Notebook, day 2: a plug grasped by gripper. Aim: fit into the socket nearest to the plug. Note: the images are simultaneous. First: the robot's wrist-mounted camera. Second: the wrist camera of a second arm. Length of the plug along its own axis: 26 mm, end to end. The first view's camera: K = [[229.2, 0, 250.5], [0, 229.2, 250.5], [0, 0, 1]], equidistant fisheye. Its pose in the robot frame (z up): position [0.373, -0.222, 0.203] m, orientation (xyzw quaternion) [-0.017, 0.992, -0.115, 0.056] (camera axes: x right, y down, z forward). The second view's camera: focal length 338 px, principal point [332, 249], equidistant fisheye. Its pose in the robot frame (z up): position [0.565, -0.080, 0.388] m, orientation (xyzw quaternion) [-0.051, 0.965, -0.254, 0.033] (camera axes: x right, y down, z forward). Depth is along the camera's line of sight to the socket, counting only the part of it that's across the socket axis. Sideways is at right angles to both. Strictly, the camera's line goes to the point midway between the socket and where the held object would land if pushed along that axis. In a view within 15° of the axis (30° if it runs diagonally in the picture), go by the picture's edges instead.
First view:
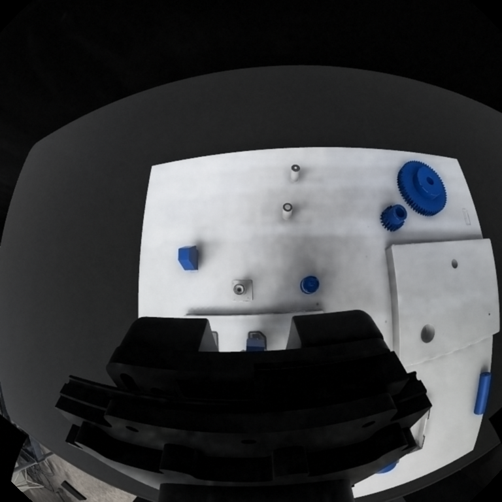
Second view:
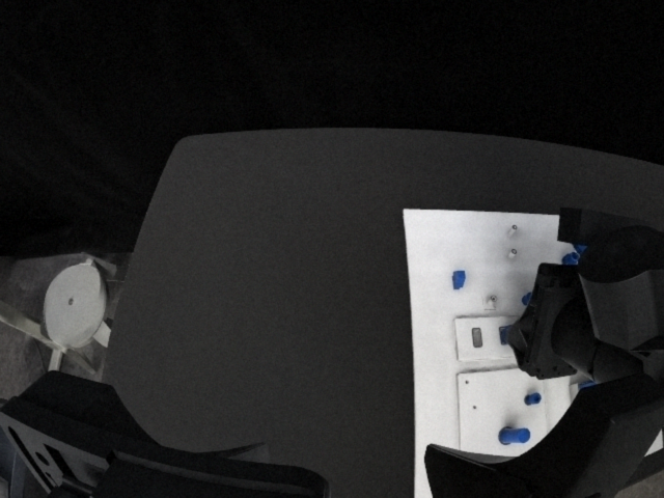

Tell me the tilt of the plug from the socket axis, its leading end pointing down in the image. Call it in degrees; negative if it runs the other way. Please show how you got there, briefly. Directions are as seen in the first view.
Leading end at [254, 347]
10 mm back along its center line: [254, 352]
If it were straight, that would be at [252, 350]
The difference has a component of 2.2 px down in the image
At about 1.29 px/mm, that's 2.2 / 1.29 = 1.7 mm
Its back end leans asin(1.7 / 10) = 10° that way, so its leading end points up in the image
Answer: -10

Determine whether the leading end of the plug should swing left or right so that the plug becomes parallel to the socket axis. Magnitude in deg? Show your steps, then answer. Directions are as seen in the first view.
Leading end at [254, 347]
10 mm back along its center line: [254, 352]
If it were straight, that would be at [252, 350]
The difference has a component of 1.4 px right
At about 1.36 px/mm, that's 1.4 / 1.36 = 1.0 mm
Its back end leans asin(1.0 / 10) = 6° that way, so its leading end points left
Answer: Right, 6 deg

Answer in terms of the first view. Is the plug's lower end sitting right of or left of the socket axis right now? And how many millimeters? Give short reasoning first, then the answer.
Leading end at [254, 347], socket at [257, 345]
Gap along the axis ≈ 2.5 mm
Pushed straight in, it lands at [254, 347]
Its miss has a component of 2.7 px left
Scale that way ≈ 1.27 px/mm
Offset = 2.7 / 1.27 = 2.1 mm
Answer: Left, 2.1 mm

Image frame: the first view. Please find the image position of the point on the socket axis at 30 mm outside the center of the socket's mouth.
[253, 353]

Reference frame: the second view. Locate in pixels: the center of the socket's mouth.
[504, 335]

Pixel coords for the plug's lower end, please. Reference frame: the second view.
[504, 336]

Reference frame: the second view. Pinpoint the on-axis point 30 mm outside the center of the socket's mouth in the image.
[515, 328]

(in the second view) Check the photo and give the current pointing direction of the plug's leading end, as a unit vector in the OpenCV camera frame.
[-0.05, 0.34, 0.94]

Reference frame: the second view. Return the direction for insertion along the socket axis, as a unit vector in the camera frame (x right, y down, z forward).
[0.04, 0.49, 0.87]

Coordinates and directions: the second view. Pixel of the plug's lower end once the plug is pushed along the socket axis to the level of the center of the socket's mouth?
[503, 337]

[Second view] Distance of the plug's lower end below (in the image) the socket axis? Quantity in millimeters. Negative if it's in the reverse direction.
0.4

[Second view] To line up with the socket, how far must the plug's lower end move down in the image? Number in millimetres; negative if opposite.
-0.4
